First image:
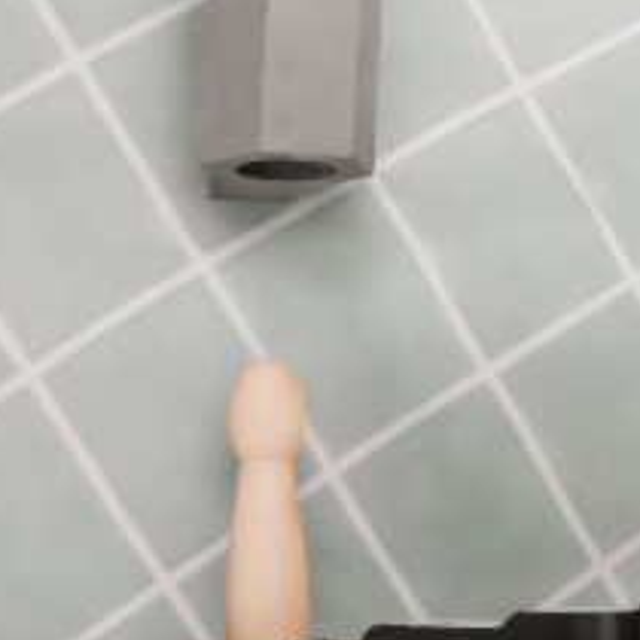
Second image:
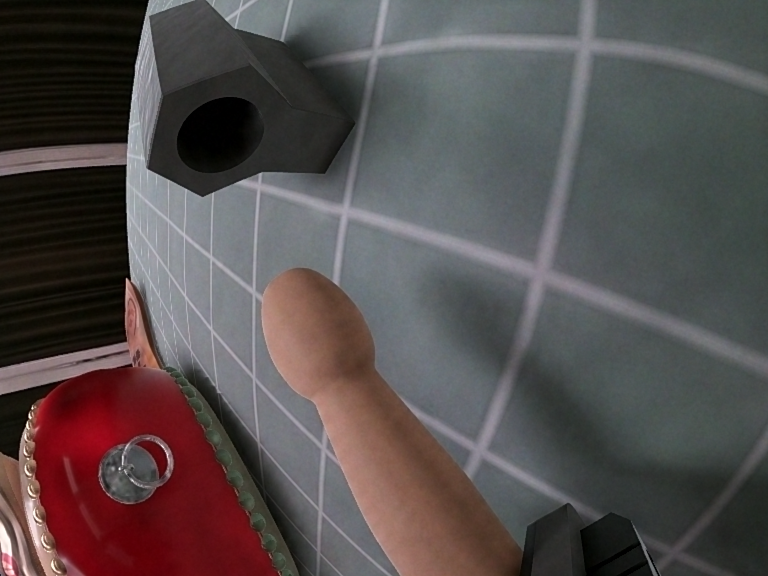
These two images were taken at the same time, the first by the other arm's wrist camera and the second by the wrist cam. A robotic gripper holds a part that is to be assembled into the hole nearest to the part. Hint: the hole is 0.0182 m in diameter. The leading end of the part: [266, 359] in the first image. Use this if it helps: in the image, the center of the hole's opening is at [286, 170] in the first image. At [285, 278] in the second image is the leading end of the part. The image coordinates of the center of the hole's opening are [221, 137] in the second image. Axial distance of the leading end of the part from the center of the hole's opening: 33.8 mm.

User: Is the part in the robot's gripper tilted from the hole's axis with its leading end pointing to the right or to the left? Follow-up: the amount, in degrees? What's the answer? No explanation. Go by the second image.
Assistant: 1 degree left
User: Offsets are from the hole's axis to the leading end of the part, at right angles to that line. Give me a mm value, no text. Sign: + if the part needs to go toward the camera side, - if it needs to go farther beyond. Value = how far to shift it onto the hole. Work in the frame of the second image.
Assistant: 2.5
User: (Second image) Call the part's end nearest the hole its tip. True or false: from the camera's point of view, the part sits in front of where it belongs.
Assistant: False
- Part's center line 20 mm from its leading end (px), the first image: [266, 472]
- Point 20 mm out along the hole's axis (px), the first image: [282, 281]
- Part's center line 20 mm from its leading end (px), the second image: [351, 396]
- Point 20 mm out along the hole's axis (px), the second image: [251, 204]
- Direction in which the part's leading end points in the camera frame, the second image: [-0.52, -0.78, 0.33]
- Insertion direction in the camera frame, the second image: [-0.51, -0.79, 0.33]
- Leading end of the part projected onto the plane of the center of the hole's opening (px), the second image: [223, 146]
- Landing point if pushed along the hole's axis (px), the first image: [272, 171]
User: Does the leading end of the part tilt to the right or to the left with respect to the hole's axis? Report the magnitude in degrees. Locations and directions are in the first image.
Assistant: 1 degree left
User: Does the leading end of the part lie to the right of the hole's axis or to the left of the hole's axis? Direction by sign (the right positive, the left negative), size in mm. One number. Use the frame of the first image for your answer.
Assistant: -2.4
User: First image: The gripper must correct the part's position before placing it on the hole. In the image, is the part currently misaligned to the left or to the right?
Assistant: To the left
